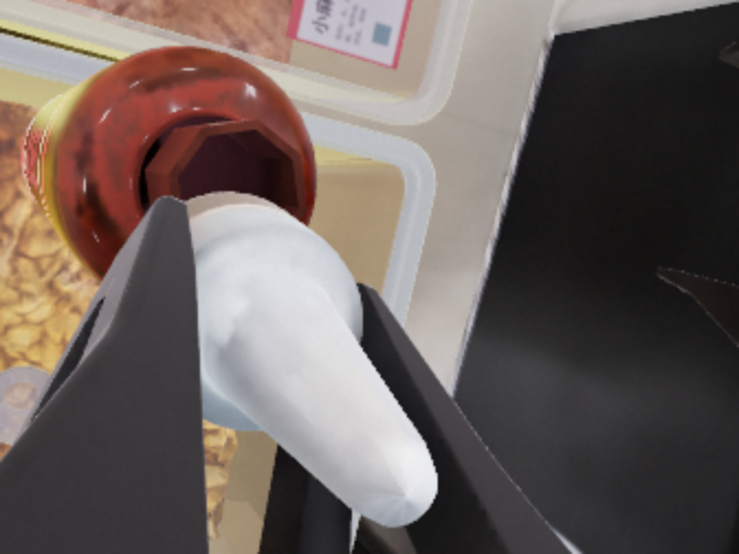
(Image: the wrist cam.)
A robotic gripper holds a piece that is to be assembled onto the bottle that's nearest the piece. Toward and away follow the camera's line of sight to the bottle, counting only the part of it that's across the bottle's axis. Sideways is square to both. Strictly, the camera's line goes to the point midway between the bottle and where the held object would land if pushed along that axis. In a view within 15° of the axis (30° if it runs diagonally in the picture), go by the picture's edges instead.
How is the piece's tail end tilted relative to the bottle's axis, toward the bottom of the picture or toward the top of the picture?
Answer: down
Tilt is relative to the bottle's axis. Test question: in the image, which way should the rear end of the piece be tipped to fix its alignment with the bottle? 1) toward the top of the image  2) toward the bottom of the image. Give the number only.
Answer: 1
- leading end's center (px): [223, 285]
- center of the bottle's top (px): [239, 193]
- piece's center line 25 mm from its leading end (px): [274, 345]
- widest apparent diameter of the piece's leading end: 191 px
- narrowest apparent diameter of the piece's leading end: 177 px
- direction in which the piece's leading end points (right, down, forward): [-0.28, -0.25, 0.93]
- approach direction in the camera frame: [-0.32, -0.14, 0.94]
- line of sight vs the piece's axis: 21.7 degrees
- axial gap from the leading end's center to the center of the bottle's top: 0.5 cm
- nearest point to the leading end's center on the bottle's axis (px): [249, 195]
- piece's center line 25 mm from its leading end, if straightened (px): [282, 322]
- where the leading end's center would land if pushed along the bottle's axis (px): [214, 279]
